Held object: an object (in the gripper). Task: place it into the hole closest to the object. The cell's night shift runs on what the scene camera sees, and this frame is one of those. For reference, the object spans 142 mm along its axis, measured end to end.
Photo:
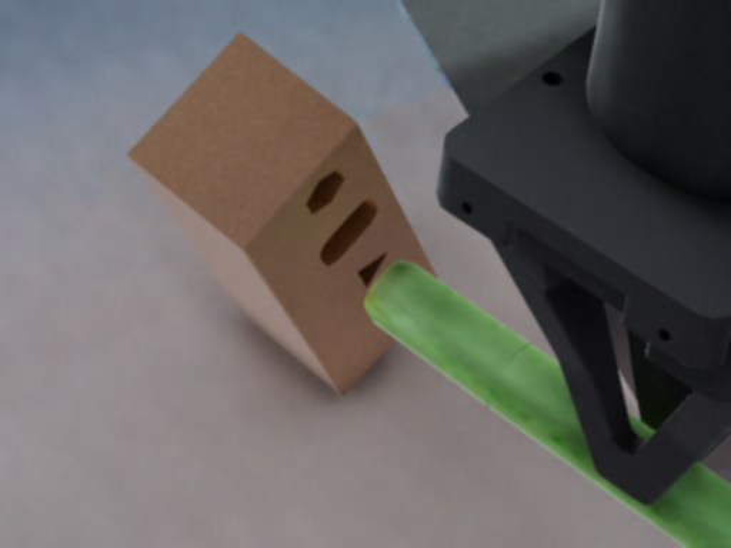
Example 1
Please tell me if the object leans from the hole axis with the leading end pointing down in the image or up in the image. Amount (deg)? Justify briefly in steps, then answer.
Leading end at (381, 283)
50 mm back along its center line: (555, 407)
If it were straight, that would be at (549, 418)
The difference has a component of 12.6 px up in the image
At about 4.64 px/mm, that's 12.6 / 4.64 = 2.7 mm
Its tail end leans asin(2.7 / 50) = 3° that way, so its leading end points down in the image
So: 3° down
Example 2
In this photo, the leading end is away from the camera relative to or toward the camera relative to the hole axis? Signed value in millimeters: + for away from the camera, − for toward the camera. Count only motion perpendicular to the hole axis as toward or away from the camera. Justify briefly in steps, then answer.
Leading end at (381, 283), hole at (349, 232)
Gap along the axis ≈ 15.5 mm
Pushed straight in, it lands at (331, 243)
Its miss has a component of 7.0 px toward the camera
Scale that way ≈ 1.73 px/mm
Offset = 7.0 / 1.73 = 4.0 mm
So: -4.0
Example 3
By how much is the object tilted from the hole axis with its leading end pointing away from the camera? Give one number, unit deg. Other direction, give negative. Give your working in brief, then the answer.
If it were straight, the object would be seen about 68° from end-on
It's seen about 67° from end-on
Its tail end leans 68 - 67 = 1° toward the camera, so its leading end points away from the camera
So: 1
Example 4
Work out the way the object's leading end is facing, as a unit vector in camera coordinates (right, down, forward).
[-0.75, -0.53, 0.40]
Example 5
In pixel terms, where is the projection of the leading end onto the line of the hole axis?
(399, 272)
